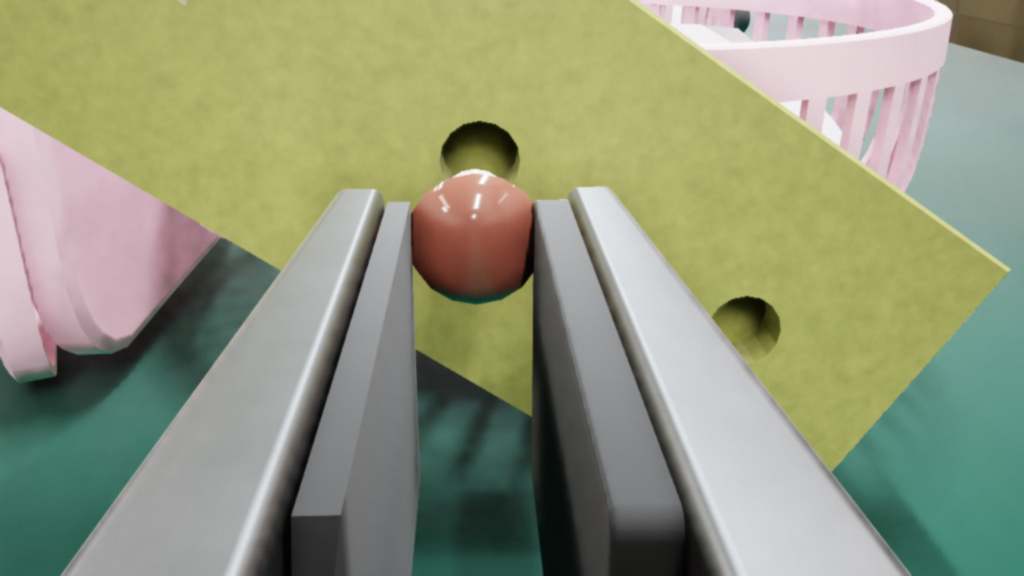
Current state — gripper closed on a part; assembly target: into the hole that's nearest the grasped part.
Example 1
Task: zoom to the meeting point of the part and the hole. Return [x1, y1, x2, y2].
[320, 0, 640, 320]
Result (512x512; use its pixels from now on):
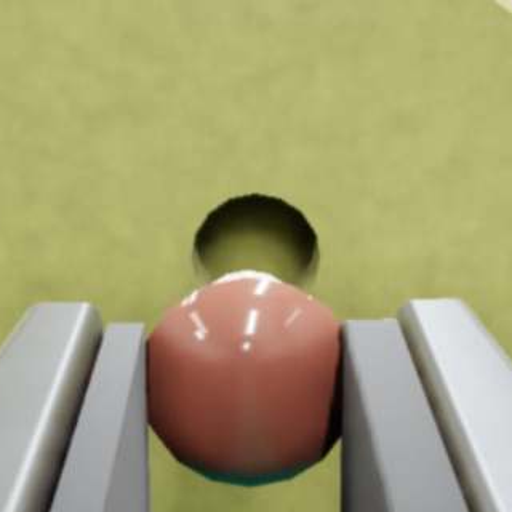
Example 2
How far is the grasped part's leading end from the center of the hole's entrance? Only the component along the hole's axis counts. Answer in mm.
Hard to tell when looking along the axis: about 19 to 33 mm. A side view would help.
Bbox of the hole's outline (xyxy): [192, 195, 318, 318]
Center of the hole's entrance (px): (255, 257)
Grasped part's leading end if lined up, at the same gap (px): (257, 364)
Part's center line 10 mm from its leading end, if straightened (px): (248, 372)
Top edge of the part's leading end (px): (247, 270)
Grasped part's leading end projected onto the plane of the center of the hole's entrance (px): (248, 223)
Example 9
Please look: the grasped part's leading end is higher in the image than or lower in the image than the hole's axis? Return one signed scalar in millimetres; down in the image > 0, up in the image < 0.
-3
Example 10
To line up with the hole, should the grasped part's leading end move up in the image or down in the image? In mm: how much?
Down, 3 mm
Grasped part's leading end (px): (248, 322)
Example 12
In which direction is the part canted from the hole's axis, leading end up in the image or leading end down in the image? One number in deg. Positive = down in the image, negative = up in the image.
-6
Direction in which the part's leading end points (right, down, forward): [-0.04, -0.45, 0.89]
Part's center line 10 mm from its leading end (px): (249, 389)
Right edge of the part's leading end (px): (303, 322)
